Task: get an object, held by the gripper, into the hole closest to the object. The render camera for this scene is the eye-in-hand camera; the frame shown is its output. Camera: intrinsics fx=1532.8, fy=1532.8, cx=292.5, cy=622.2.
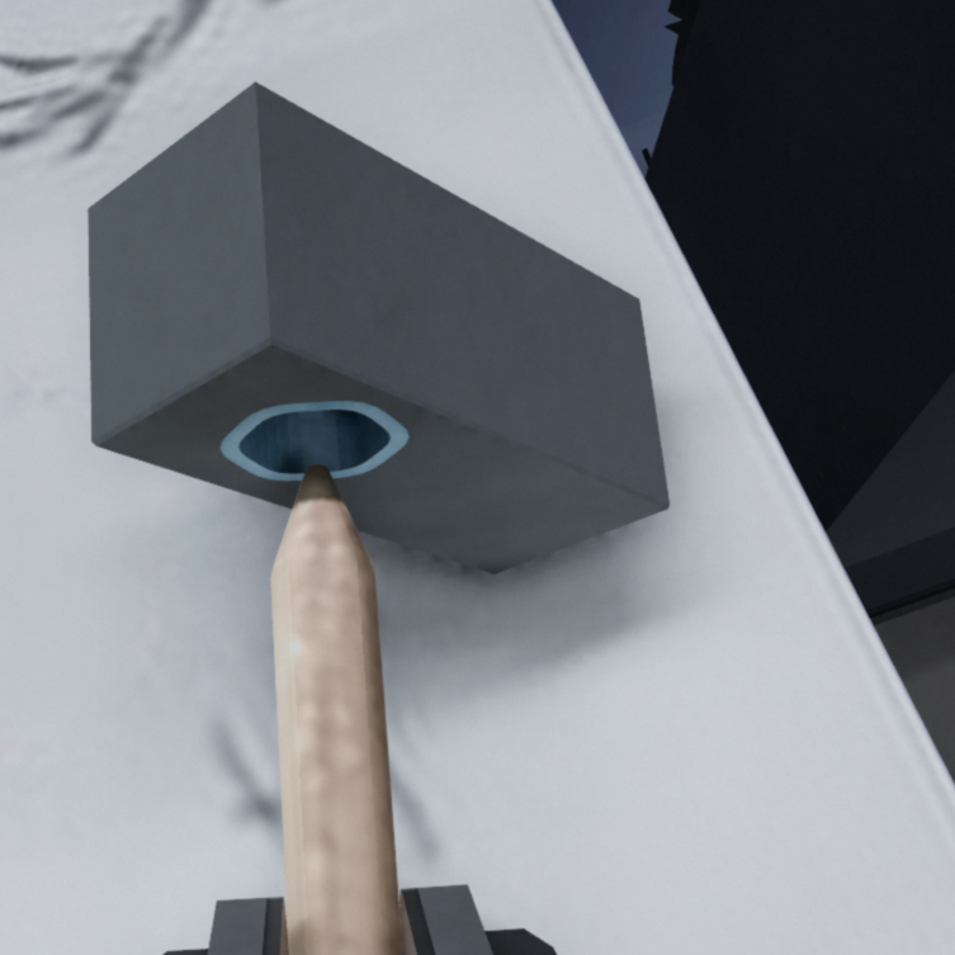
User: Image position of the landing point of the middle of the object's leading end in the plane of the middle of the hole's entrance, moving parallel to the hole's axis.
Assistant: (315, 453)

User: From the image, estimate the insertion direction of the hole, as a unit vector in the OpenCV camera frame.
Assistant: [-0.06, -0.94, 0.32]

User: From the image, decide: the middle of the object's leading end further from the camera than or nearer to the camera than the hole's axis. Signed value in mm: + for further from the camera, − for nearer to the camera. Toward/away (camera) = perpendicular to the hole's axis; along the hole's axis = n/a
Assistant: 2.8

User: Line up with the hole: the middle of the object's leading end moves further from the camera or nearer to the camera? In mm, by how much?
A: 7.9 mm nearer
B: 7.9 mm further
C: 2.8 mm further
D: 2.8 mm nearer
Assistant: D

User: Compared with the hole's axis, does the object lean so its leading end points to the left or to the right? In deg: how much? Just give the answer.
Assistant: 0 degrees

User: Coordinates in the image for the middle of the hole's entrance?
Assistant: (314, 443)

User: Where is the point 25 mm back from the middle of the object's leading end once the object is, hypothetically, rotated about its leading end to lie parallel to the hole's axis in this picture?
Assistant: (330, 674)

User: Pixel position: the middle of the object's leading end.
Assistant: (316, 469)

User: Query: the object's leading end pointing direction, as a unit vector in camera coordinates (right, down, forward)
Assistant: [-0.05, -0.95, 0.32]

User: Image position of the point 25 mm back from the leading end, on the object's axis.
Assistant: (329, 674)
